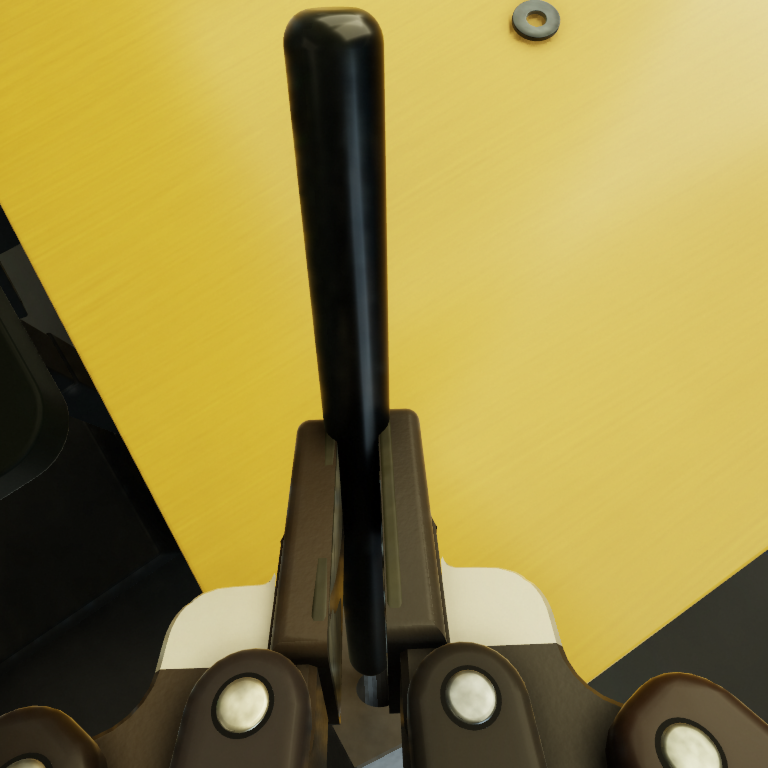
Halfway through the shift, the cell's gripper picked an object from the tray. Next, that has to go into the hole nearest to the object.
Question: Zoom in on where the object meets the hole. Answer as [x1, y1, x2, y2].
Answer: [180, 440, 450, 710]
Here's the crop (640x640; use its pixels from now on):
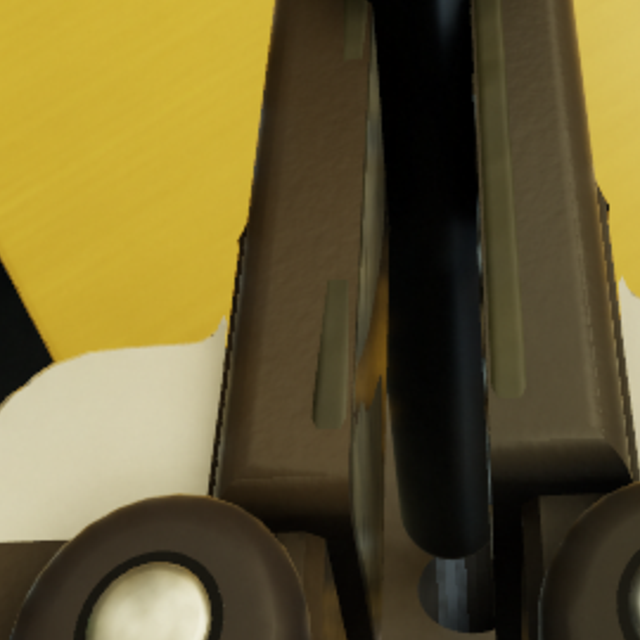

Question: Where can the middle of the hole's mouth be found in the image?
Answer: (474, 585)

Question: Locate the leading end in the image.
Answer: (453, 518)

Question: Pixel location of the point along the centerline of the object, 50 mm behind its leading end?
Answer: (432, 172)

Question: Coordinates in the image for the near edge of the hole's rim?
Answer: (477, 633)

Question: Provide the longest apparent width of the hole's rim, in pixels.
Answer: 114 px

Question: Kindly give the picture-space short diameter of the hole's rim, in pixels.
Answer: 90 px

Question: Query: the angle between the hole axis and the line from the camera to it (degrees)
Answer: 45.4°

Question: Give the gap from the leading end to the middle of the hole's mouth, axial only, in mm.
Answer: 6.3 mm

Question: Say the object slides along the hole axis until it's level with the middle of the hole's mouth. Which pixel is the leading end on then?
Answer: (456, 572)

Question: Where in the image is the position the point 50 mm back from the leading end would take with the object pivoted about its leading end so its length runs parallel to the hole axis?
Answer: (427, 37)

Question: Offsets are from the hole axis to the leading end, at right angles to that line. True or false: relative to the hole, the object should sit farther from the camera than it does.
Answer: False

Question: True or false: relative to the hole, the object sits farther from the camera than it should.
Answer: True

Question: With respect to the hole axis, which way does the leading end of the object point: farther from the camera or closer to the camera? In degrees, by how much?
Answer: farther, 20.4°

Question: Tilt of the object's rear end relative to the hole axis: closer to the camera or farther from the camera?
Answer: closer
